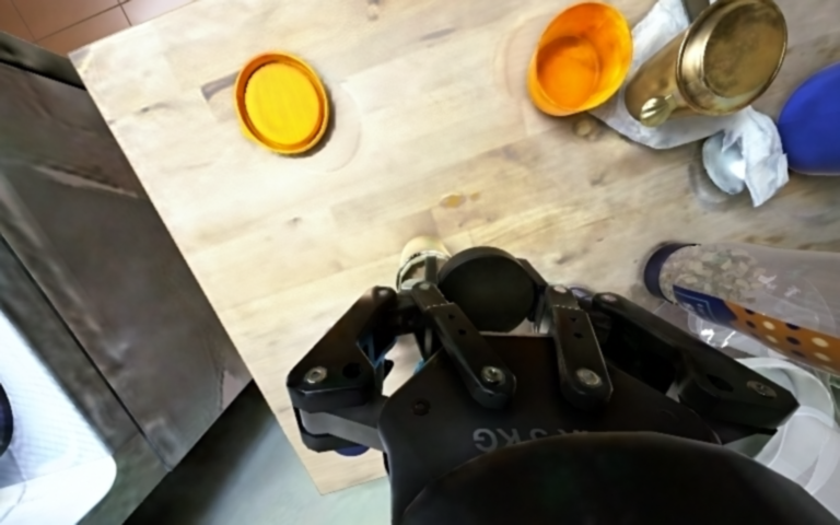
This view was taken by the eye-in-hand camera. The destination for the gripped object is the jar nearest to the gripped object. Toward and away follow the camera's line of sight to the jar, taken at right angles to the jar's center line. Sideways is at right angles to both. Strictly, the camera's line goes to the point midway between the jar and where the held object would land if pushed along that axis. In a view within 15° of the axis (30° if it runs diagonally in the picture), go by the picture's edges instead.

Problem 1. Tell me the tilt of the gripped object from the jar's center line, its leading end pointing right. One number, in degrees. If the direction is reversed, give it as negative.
+7
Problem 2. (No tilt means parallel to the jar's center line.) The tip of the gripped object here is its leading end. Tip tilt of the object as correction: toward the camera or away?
As correction, the tip should be tilted 7° away from the camera.
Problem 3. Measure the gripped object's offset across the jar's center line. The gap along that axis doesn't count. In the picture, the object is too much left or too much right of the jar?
Too much right
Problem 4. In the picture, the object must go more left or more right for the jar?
More left
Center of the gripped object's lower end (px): (480, 288)
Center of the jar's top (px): (430, 288)
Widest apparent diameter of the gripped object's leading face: 93 px
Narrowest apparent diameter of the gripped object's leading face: 79 px
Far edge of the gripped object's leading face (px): (494, 323)
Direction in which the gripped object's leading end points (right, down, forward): [0.04, -0.38, 0.92]
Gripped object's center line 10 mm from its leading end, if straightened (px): (484, 295)
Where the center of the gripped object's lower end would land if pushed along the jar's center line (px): (469, 274)
